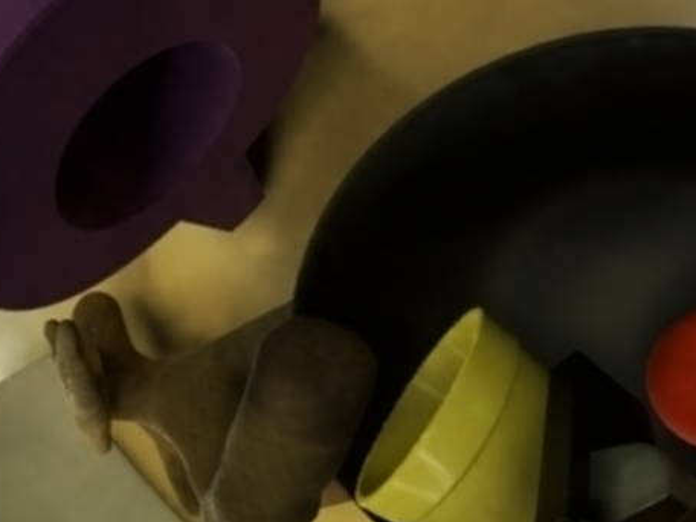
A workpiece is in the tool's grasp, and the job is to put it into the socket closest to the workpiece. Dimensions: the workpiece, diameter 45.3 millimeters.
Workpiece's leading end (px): x=414, y=402
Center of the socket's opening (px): x=153, y=141
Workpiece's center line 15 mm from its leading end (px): x=478, y=441
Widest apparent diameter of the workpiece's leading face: 231 px
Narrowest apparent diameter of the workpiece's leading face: 42 px
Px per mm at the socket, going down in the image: 5.2
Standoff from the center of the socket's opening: 72 mm
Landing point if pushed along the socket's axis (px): x=155, y=146
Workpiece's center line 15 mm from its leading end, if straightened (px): x=468, y=450
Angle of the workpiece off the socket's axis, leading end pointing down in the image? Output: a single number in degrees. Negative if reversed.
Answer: 9.6
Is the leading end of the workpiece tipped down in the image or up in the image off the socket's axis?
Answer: Down
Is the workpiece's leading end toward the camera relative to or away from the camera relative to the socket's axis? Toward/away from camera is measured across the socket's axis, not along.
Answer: Away
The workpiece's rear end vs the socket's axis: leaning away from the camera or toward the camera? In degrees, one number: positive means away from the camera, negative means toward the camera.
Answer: -4.8
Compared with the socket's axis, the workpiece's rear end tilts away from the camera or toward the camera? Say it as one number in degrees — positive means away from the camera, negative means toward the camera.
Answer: -4.8
